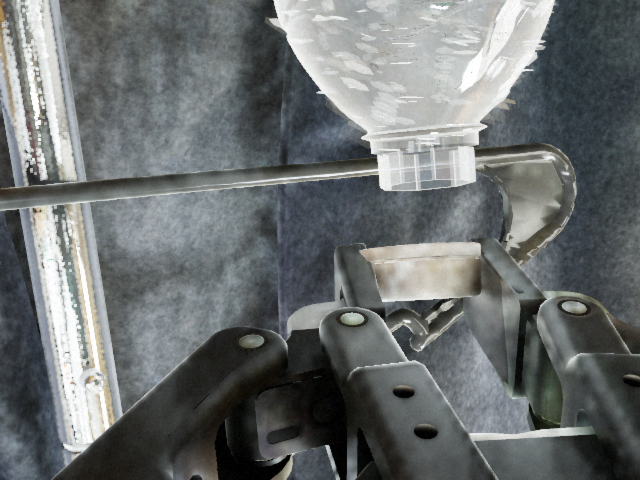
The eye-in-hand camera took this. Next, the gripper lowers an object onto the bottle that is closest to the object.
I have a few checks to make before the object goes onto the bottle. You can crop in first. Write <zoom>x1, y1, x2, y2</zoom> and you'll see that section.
<zoom>280, 50, 540, 310</zoom>
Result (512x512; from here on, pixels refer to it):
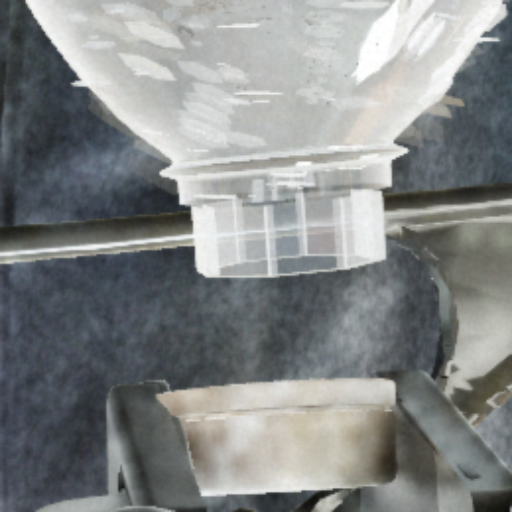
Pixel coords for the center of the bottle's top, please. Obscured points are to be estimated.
(289, 265)
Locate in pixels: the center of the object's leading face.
(271, 389)
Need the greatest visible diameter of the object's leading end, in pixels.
242
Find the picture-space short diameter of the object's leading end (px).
14
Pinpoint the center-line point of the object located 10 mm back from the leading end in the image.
(277, 473)
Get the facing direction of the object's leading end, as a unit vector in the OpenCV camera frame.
[-0.06, -1.00, 0.08]
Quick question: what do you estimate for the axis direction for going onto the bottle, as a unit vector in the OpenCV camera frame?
[-0.10, -0.98, -0.17]
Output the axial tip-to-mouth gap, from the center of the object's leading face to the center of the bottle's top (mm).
13.7
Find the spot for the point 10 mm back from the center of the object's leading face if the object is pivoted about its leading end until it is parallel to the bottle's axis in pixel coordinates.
(277, 471)
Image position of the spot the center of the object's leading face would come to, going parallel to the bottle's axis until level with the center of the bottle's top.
(263, 274)
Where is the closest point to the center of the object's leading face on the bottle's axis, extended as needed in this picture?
(297, 374)
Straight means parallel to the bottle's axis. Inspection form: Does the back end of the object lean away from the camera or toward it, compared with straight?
The back end leans 14.2° toward the camera.
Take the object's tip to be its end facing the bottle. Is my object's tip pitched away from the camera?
Yes.
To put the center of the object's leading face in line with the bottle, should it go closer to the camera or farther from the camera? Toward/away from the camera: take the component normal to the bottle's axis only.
Farther
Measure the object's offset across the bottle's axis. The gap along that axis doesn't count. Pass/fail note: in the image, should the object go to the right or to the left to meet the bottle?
To the right
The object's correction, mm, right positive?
3.2 mm
